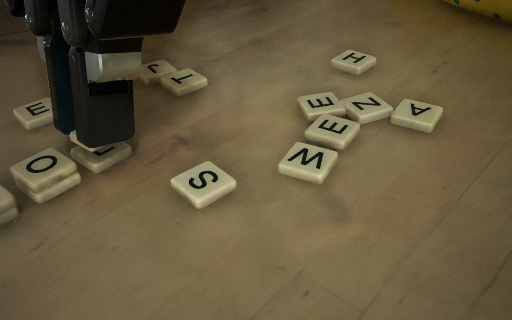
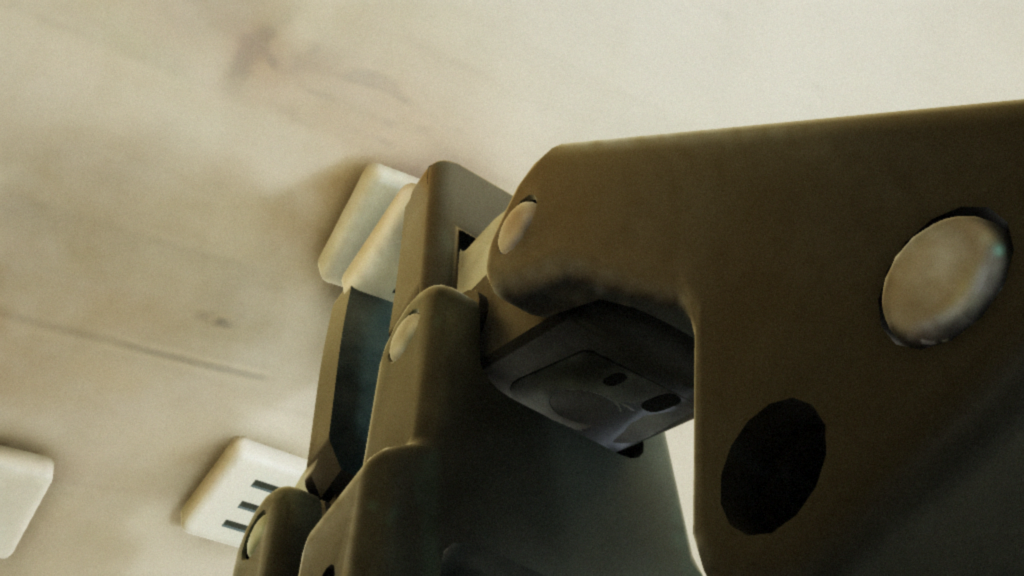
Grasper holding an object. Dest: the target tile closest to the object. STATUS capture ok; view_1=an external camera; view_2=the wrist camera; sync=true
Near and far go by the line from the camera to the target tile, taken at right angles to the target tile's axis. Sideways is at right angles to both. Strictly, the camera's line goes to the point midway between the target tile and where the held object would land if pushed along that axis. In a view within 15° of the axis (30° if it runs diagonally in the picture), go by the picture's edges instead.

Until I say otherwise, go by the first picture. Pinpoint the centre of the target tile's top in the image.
(100, 147)
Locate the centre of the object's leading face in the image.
(101, 136)
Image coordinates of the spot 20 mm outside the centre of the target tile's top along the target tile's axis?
(89, 105)
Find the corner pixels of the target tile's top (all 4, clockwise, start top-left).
(68, 149), (106, 130), (132, 145), (93, 166)
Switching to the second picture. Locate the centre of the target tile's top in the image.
(404, 248)
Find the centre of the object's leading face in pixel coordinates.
(430, 253)
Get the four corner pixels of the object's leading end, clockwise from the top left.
(406, 178), (522, 225), (451, 320), (336, 282)
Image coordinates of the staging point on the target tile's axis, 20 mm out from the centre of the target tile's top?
(434, 327)
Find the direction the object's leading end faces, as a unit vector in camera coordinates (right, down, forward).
[-0.24, -0.64, 0.73]
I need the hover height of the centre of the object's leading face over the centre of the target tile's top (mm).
7
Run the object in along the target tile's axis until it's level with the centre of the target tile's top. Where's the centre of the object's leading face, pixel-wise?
(419, 227)
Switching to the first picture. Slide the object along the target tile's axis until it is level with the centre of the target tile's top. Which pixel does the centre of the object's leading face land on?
(105, 151)
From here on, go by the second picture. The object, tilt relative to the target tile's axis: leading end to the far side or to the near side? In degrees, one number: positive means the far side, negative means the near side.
-6
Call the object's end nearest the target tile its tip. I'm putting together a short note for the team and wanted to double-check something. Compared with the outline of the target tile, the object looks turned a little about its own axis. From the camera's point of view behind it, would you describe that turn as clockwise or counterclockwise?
Clockwise
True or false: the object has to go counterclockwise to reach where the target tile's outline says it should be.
True.
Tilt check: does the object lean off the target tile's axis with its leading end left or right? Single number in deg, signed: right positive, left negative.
+4
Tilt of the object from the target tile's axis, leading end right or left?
Right
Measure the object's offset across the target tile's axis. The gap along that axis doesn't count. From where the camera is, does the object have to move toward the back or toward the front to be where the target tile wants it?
back
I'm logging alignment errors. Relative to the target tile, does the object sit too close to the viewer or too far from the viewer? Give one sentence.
It sits too close to the viewer.
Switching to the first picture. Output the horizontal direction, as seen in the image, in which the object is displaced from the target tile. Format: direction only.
right
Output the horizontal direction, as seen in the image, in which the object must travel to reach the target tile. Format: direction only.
left
